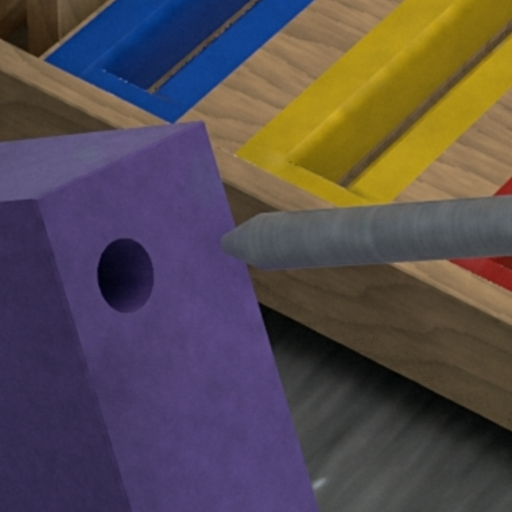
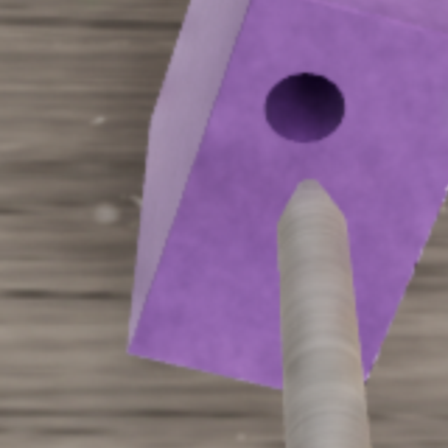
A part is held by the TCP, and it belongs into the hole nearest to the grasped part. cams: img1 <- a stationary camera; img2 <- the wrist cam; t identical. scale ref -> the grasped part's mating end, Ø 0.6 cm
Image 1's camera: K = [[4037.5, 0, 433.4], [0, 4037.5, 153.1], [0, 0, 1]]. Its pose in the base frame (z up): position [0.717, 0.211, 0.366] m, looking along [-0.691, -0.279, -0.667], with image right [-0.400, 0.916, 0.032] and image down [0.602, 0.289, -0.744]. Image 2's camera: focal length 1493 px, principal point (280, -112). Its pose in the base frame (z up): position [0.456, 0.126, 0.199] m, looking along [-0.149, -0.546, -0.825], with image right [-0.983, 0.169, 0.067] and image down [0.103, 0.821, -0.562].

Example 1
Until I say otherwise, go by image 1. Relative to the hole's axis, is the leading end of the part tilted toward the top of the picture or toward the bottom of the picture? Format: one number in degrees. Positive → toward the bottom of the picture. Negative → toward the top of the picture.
0

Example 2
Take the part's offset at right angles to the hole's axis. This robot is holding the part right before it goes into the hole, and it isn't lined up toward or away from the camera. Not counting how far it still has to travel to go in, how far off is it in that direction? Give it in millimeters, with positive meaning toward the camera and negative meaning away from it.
+2.2 mm

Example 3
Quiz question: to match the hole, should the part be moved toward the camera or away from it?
Away from it
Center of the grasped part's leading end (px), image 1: (226, 244)
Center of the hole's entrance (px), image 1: (125, 275)
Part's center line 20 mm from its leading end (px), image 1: (359, 235)
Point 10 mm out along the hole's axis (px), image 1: (187, 271)
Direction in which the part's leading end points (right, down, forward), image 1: [-0.72, 0.06, 0.69]
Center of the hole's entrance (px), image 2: (304, 108)
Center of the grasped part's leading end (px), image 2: (308, 187)
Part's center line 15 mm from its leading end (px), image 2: (317, 296)
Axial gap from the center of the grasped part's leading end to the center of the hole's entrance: 18.8 mm
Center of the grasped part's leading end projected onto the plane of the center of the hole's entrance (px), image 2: (301, 79)
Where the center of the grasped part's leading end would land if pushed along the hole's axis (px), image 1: (108, 253)
